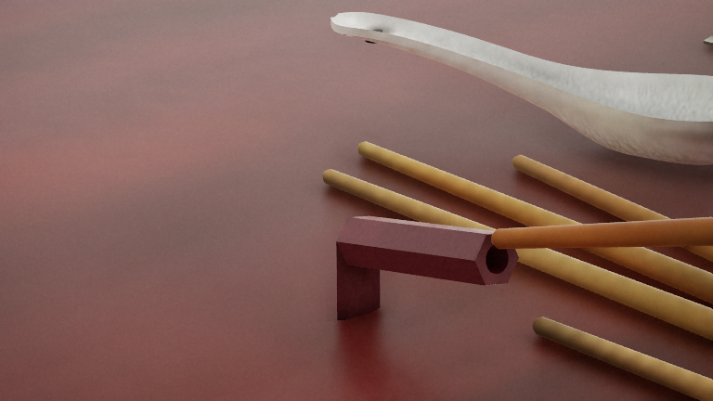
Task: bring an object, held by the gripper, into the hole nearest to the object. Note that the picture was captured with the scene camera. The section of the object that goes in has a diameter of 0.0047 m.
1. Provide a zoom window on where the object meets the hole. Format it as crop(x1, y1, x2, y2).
crop(440, 170, 590, 320)
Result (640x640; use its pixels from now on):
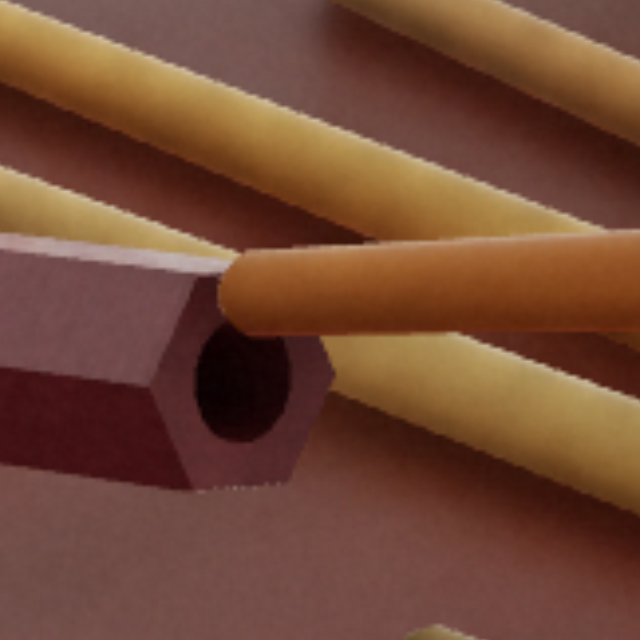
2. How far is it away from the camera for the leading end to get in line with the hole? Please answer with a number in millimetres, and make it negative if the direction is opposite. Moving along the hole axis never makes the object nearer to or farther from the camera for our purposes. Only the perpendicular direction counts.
2.7
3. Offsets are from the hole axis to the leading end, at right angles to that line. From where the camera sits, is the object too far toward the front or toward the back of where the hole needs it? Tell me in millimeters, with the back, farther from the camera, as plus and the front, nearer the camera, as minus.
-2.7 mm
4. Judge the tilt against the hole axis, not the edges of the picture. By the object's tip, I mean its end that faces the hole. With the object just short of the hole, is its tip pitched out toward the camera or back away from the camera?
Back away from the camera
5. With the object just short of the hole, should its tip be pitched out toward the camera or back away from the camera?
Out toward the camera
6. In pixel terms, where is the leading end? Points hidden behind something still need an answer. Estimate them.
(242, 293)
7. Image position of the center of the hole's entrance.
(243, 379)
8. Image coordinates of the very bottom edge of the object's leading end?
(239, 337)
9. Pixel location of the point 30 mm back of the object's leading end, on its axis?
(624, 280)
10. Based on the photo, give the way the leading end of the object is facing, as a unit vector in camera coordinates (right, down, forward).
[-0.54, 0.04, 0.84]
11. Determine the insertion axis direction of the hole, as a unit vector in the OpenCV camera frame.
[-0.61, -0.07, 0.79]
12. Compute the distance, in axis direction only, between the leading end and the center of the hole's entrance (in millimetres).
2.1 mm
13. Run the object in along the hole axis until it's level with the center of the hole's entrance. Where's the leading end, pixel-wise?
(213, 290)
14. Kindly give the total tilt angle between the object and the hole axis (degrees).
8.0 degrees
